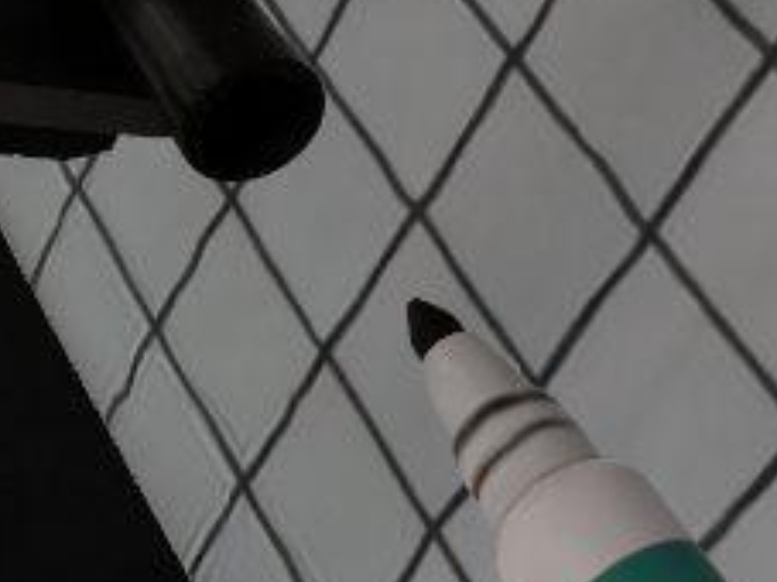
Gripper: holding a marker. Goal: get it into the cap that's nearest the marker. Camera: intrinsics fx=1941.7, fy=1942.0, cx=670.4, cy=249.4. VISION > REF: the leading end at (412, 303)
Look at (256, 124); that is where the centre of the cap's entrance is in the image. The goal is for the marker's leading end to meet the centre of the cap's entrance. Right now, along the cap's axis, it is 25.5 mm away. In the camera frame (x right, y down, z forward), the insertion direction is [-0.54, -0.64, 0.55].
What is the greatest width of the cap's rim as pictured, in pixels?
124

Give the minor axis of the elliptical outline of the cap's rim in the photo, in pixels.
86

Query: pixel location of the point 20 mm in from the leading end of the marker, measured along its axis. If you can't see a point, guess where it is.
(512, 441)

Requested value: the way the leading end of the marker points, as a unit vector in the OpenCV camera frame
[-0.54, -0.64, 0.55]

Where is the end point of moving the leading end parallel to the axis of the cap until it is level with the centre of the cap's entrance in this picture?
(302, 147)

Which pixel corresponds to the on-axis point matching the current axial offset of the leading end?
(367, 283)

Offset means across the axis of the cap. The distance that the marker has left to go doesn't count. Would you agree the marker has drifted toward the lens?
No

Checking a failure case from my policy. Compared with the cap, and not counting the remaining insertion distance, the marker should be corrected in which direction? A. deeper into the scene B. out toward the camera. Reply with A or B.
B

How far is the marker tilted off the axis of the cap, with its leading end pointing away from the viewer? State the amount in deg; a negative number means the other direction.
0

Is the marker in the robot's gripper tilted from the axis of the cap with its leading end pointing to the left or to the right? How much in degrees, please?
0 degrees

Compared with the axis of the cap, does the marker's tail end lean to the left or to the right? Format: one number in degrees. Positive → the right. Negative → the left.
0
